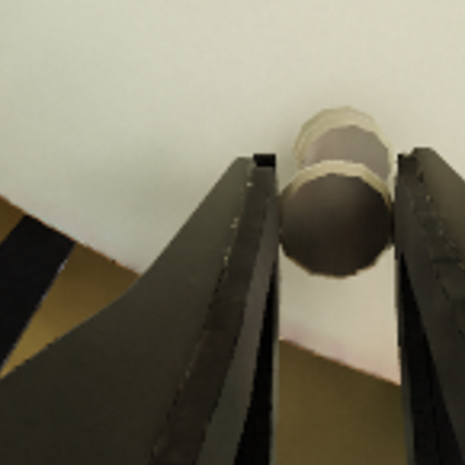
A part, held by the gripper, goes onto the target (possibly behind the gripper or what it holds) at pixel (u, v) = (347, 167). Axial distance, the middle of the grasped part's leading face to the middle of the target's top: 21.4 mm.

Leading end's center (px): (335, 216)
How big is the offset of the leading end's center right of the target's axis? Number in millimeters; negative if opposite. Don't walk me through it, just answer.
-3.8
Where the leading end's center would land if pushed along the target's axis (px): (322, 168)
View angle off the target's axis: 19°
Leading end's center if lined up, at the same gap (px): (364, 214)
